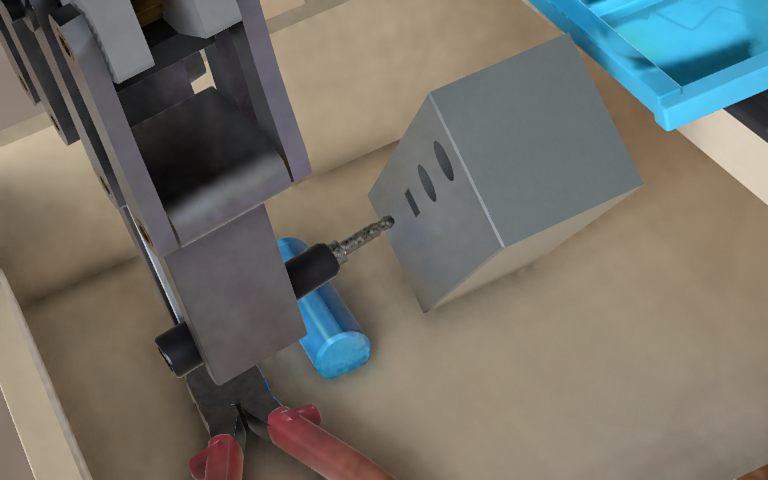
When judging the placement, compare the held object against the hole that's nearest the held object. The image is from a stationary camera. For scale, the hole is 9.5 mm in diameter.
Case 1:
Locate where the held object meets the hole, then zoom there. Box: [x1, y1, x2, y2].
[250, 120, 530, 400]
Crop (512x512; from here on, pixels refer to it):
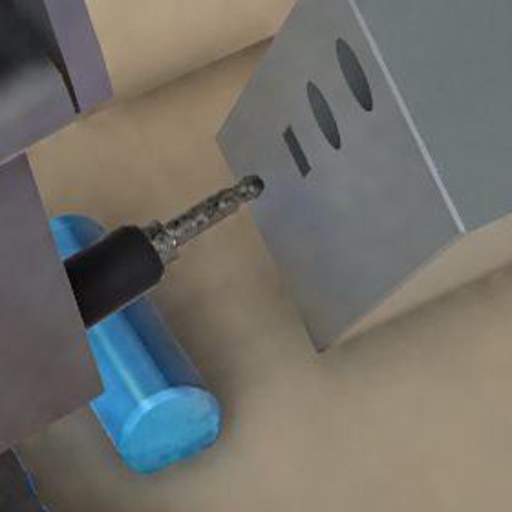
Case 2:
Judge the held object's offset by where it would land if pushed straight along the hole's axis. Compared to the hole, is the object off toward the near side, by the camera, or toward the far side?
Toward the far side, 3.6 mm.
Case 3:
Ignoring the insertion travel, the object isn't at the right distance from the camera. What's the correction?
Bring it closer to the camera.
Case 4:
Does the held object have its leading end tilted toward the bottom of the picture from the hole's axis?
No
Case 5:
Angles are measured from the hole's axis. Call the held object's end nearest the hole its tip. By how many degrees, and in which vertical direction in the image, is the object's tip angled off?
7° up
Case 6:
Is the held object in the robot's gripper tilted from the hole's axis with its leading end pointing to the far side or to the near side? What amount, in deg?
2 degrees to the far side
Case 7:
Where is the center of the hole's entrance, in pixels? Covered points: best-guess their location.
(323, 115)
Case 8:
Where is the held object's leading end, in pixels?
(261, 180)
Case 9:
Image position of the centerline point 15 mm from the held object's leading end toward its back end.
(163, 240)
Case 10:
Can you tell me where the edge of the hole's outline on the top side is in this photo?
(308, 81)
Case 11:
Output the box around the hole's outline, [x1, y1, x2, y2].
[306, 81, 340, 149]
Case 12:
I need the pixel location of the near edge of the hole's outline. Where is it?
(331, 111)
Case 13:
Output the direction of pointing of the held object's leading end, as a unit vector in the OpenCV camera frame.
[0.83, -0.51, 0.22]
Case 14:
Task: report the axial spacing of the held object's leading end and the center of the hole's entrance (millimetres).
9.9
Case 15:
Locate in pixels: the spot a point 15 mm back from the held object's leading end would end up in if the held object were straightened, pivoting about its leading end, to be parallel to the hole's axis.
(155, 227)
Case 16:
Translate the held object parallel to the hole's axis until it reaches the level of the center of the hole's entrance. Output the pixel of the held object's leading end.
(331, 149)
